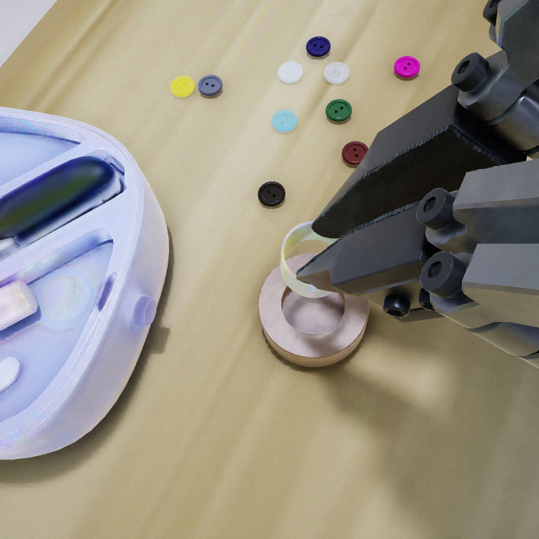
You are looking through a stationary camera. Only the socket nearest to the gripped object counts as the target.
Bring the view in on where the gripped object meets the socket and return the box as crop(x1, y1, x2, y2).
crop(240, 200, 410, 370)
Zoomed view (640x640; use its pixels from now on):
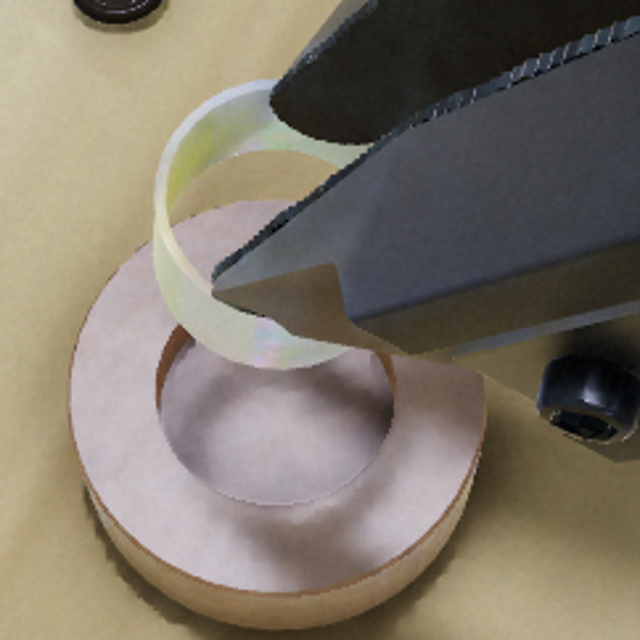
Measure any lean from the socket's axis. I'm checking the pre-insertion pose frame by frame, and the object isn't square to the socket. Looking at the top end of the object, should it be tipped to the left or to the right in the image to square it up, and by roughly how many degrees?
To the left, about 5°
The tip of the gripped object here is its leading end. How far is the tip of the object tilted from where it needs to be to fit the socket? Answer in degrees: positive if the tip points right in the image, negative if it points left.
-5°
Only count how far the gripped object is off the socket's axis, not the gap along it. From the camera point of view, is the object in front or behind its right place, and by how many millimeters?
Behind, 2 mm
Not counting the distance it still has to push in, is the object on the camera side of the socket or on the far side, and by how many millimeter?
On the far side, 2 mm.
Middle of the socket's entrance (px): x=275, y=388
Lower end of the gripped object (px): x=276, y=252
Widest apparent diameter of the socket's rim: 241 px
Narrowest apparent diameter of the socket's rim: 227 px
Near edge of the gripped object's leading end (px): x=282, y=369
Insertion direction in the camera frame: [0.09, 0.38, 0.92]
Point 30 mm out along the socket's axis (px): x=268, y=265
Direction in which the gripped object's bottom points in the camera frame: [0.01, 0.38, 0.93]
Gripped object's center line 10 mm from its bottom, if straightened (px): x=274, y=200
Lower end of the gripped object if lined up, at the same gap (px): x=268, y=271
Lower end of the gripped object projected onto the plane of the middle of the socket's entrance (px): x=282, y=371
